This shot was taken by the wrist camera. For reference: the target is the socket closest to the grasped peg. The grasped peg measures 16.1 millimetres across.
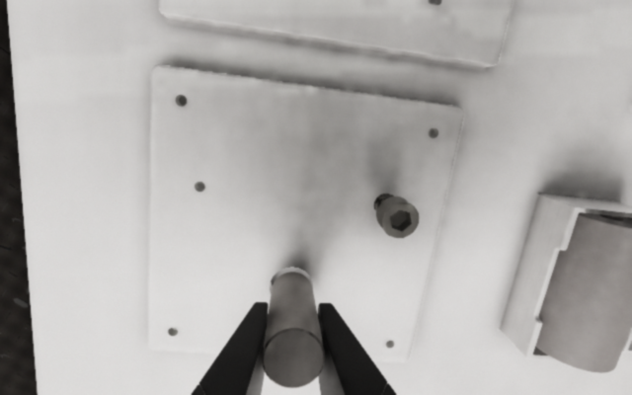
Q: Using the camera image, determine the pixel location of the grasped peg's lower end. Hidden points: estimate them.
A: [292, 291]

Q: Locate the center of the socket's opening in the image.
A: [291, 287]

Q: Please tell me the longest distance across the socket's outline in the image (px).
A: 43

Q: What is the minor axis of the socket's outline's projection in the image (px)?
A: 39

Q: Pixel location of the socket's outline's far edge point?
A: [292, 306]

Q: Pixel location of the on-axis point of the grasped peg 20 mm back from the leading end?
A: [292, 312]

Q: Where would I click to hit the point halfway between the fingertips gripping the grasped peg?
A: [287, 314]

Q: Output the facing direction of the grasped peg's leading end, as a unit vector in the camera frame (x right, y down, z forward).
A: [-0.07, -0.09, 0.99]

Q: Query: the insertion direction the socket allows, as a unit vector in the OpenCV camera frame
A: [-0.09, -0.26, 0.96]

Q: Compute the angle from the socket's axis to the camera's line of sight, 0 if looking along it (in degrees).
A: 29.0

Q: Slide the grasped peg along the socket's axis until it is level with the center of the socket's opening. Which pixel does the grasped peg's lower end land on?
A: [292, 287]

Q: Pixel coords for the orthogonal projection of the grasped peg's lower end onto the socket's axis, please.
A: [291, 291]

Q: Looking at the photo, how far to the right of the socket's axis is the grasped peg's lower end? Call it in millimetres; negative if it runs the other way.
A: 0.2

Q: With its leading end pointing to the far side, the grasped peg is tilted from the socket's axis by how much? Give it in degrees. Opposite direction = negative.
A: 9.9

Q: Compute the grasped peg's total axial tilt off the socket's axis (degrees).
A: 9.9
